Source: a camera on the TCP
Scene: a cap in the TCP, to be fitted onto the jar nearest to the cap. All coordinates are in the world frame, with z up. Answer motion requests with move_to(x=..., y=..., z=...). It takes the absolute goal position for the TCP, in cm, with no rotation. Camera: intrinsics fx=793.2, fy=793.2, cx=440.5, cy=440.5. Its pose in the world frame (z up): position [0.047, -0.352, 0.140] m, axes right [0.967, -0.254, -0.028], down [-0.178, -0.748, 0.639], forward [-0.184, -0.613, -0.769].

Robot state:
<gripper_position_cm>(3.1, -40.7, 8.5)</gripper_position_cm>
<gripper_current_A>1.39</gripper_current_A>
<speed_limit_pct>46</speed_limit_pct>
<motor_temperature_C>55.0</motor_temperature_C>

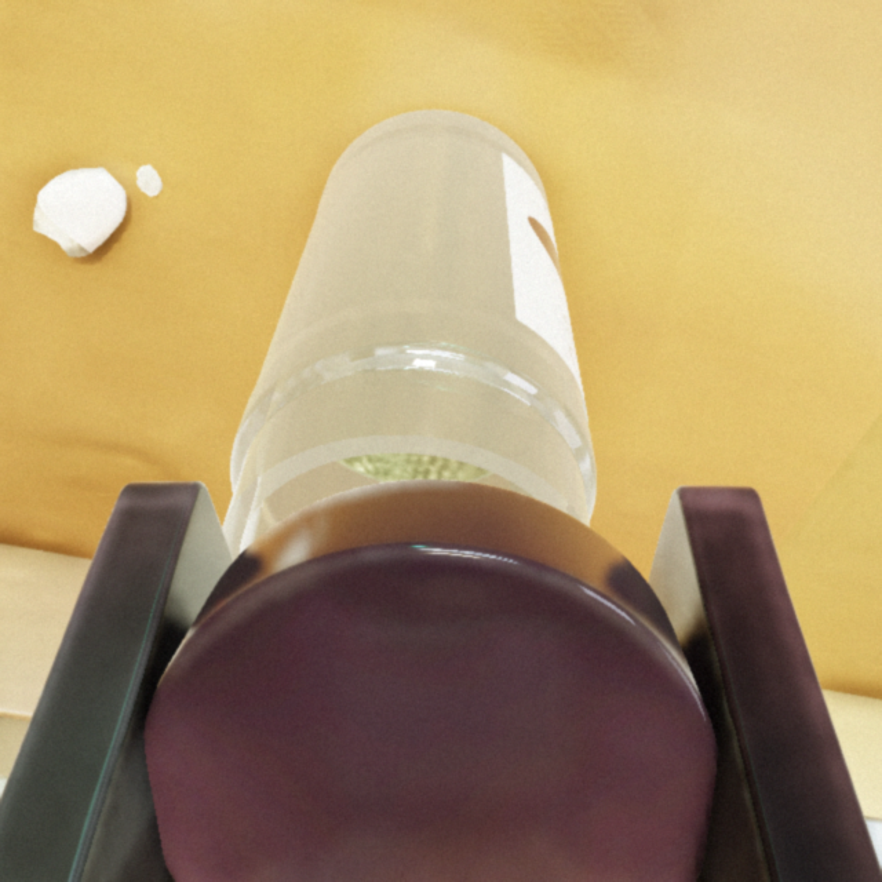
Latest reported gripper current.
1.39 A
